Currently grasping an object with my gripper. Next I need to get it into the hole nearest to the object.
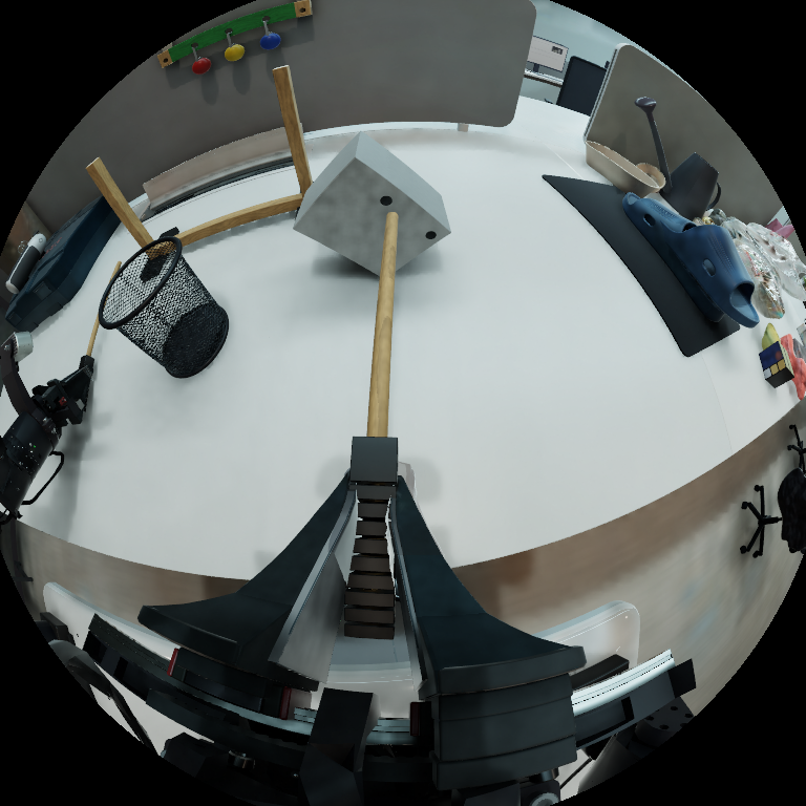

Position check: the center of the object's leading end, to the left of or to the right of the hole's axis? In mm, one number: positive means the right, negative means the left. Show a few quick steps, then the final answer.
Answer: Leading end at (392, 215), hole at (386, 200)
Gap along the axis ≈ 17.2 mm
Pushed straight in, it lands at (391, 203)
Its miss has a component of 5.7 px to the right
Scale that way ≈ 1.4 px/mm
Offset = 5.7 / 1.4 = 4.1 mm
Final answer: 4.1
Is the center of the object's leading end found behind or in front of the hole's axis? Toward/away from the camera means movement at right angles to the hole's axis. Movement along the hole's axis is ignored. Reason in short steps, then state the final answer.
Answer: Leading end at (392, 215), hole at (386, 200)
Gap along the axis ≈ 17.2 mm
Pushed straight in, it lands at (391, 203)
Its miss has a component of 2.9 px away from the viewer
Scale that way ≈ 1.11 px/mm
Offset = 2.9 / 1.11 = 2.6 mm
Final answer: Behind
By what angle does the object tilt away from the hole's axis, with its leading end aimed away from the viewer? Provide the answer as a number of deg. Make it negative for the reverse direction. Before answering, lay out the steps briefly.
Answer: If it were straight, the object would be seen about 34° from end-on
It's seen about 30° from end-on
Its back end leans 34 - 30 = 4° toward the viewer, so its leading end points away from the viewer
Final answer: 4
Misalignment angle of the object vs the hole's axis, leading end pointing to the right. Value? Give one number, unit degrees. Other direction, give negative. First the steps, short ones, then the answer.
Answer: Leading end at (392, 215)
50 mm back along its center line: (388, 258)
If it were straight, that would be at (394, 263)
The difference has a component of 5.5 px to the left
At about 1.77 px/mm, that's 5.5 / 1.77 = 3.1 mm
Its back end leans asin(3.1 / 50) = 4° that way, so its leading end points to the right
Final answer: 4
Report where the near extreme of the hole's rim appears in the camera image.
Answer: (386, 195)
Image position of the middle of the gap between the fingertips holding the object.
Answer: (376, 485)
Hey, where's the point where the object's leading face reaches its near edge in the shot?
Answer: (392, 211)
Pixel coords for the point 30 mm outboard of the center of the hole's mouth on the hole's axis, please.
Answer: (386, 223)
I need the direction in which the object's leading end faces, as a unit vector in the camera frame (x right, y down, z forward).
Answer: [0.02, -0.91, 0.41]
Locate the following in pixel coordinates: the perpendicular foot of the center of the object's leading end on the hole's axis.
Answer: (386, 213)
